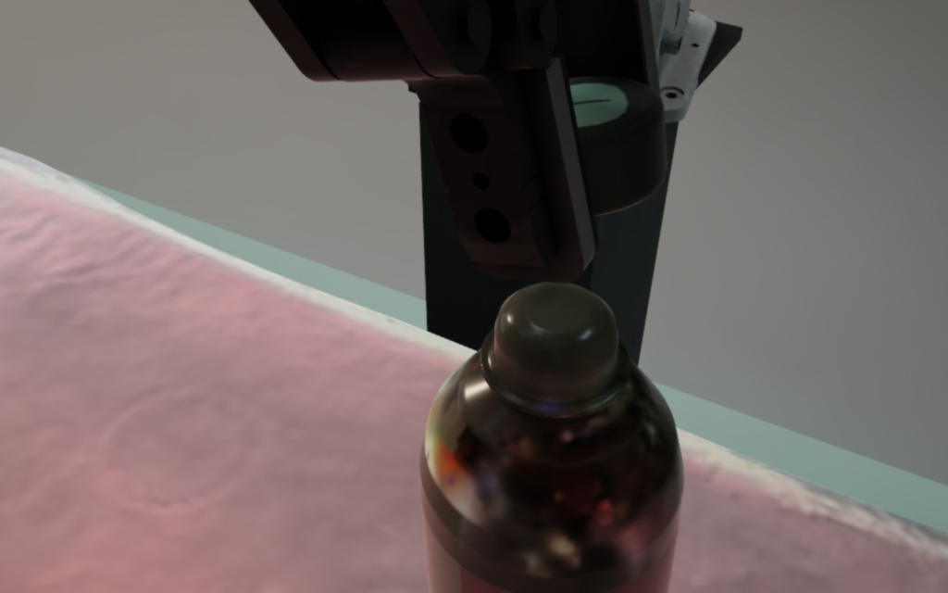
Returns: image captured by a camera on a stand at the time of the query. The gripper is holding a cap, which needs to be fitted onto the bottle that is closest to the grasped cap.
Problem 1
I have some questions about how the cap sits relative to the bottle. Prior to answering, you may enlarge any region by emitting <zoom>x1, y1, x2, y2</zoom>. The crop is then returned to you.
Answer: <zoom>340, 0, 770, 430</zoom>
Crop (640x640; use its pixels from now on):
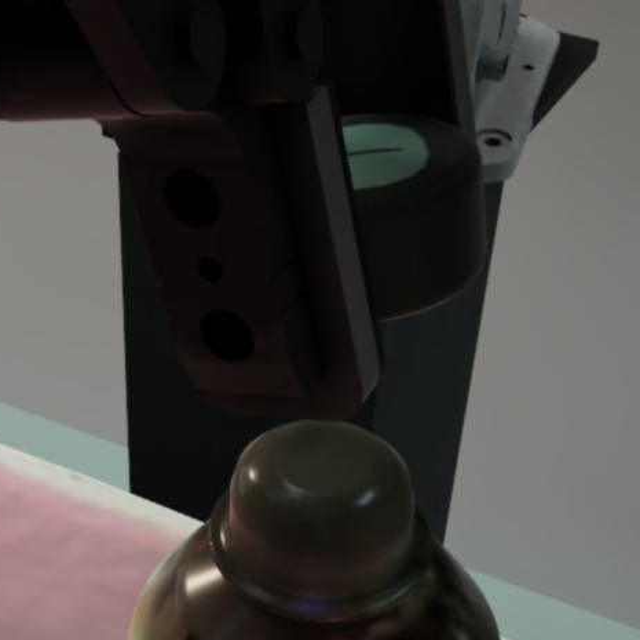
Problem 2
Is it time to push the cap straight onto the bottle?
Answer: No. Tilt the cap's top 8° right and 5° toward the camera, pivoting on its leading end. Shift the cap 3 mm left and 2 mm away from the camera. Then guide it straight on.
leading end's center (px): (363, 271)
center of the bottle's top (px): (324, 460)
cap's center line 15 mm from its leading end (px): (355, 156)
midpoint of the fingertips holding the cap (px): (343, 276)
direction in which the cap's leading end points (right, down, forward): [0.13, 0.82, 0.56]
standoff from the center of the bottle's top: 33 mm
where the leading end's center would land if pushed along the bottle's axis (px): (343, 472)
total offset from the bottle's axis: 4 mm
